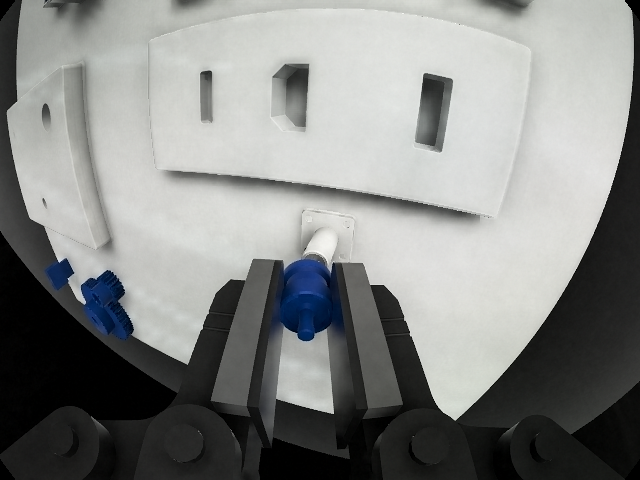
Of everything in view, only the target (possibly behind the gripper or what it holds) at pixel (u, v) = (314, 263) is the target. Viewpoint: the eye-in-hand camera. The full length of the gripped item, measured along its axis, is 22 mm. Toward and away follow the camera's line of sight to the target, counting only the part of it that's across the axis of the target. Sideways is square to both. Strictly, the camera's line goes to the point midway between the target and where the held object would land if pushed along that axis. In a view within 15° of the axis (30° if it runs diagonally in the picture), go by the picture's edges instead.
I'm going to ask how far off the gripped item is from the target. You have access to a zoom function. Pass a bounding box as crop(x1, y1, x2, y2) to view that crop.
crop(220, 210, 360, 350)
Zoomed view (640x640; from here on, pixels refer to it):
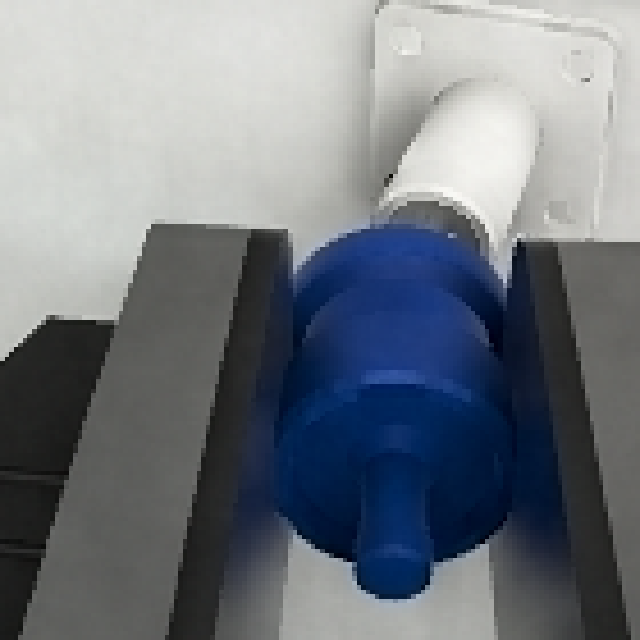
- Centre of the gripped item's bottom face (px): (396, 325)
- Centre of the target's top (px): (431, 242)
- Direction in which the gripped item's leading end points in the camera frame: [-0.03, -0.40, 0.92]
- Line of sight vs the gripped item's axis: 33°
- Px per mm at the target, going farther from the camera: 12.6

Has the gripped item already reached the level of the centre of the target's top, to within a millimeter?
No
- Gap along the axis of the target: 6.1 mm
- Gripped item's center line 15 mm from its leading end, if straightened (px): (314, 501)
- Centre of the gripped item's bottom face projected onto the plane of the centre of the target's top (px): (423, 267)
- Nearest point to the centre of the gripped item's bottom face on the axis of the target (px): (404, 299)

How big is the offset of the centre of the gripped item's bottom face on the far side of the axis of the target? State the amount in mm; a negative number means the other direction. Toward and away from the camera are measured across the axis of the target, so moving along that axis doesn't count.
2.1

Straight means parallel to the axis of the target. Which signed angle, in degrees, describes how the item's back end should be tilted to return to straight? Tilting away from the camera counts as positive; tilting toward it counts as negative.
+12°

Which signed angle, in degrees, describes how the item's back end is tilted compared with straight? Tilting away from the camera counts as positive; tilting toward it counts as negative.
-12°
